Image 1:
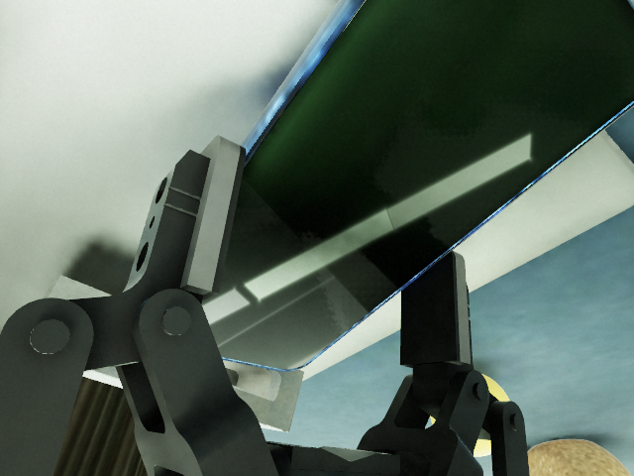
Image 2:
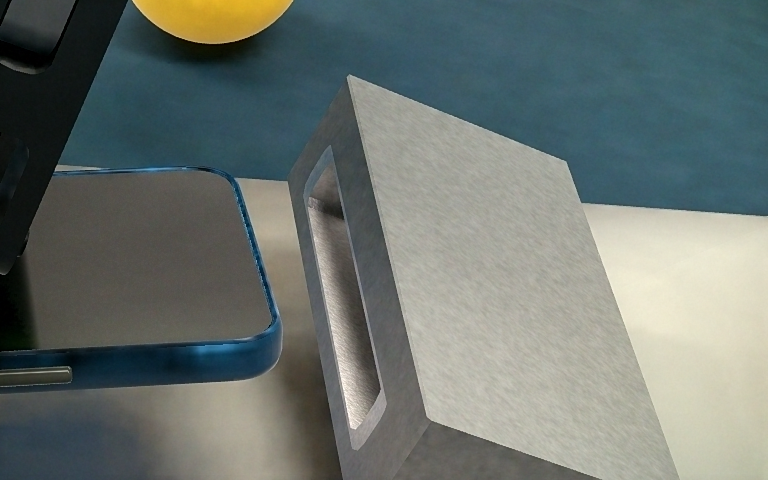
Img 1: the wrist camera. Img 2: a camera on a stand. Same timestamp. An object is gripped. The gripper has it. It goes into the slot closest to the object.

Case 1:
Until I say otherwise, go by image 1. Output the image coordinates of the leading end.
(217, 350)

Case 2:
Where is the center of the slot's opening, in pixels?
(192, 356)

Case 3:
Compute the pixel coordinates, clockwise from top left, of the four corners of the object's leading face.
(134, 322), (285, 355), (287, 374), (130, 343)

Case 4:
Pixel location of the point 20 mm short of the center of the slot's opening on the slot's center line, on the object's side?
(211, 353)

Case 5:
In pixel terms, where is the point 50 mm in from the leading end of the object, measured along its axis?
(286, 279)

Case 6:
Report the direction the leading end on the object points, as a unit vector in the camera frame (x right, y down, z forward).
[-0.59, 0.61, 0.53]

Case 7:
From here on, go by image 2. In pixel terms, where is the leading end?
(260, 263)

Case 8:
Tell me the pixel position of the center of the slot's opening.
(341, 289)

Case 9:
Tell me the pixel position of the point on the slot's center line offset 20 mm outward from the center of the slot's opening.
(250, 256)

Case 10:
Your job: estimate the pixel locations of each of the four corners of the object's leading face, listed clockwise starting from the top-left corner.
(238, 171), (287, 325), (286, 367), (237, 210)

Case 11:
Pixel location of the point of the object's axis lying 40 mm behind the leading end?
(54, 273)

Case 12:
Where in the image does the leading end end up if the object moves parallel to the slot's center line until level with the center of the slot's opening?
(332, 289)

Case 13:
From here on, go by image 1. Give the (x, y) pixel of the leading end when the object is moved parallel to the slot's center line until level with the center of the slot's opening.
(202, 352)

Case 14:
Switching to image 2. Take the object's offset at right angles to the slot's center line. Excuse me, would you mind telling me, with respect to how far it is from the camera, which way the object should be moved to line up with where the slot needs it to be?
Nearer the camera

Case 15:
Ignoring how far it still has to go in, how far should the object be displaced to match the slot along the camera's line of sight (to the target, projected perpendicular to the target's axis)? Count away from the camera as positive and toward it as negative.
-4.3 mm

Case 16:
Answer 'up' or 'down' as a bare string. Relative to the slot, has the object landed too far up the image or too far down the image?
down

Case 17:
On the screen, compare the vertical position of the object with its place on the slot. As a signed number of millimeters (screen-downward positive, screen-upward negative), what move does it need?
-0.7 mm

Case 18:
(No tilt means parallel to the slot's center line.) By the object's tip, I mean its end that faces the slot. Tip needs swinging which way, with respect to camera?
Away from the camera.

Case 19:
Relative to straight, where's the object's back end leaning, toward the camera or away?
It's leaning away from the camera.

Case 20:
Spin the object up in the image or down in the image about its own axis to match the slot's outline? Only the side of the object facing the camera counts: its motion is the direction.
down

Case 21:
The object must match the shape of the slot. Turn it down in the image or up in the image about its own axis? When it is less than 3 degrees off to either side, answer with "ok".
down

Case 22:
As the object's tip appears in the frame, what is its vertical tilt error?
Tip tilted up

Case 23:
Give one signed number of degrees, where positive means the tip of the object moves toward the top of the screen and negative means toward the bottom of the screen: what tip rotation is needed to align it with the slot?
-22
